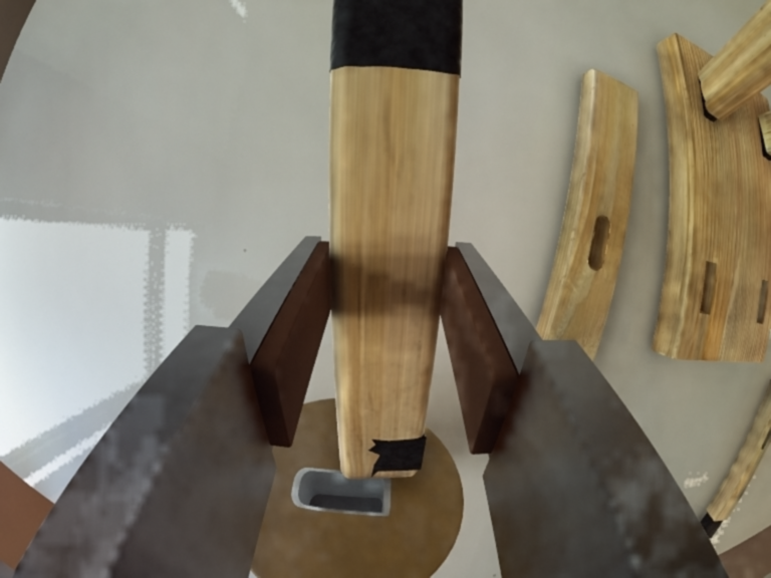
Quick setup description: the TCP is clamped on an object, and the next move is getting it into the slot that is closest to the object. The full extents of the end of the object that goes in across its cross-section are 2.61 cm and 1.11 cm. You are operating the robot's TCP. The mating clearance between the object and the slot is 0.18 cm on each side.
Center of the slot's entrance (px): (340, 490)
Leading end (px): (379, 468)
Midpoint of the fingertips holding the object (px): (386, 272)
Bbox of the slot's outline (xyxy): [298, 471, 384, 512]
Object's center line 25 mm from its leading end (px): (381, 417)
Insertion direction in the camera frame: [-0.03, 0.82, 0.57]
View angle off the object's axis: 37°
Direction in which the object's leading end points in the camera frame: [-0.04, 0.91, 0.41]
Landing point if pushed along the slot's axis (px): (378, 476)
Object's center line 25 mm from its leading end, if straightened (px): (380, 430)
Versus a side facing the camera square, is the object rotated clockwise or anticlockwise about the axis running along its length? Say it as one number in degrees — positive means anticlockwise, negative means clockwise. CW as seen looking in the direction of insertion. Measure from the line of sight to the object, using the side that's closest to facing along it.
+6
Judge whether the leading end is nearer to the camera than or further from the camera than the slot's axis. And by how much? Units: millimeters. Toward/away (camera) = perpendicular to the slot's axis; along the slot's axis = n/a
5 mm further
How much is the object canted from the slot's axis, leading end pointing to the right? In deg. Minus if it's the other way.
-1
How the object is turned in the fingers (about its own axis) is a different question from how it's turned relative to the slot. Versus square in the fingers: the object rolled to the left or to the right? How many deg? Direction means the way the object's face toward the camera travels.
6° right
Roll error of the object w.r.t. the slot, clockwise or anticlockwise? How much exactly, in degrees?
7° anticlockwise
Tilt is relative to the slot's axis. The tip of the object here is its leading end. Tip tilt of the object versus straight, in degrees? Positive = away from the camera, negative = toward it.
-11°
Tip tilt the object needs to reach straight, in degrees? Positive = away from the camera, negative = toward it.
+11°
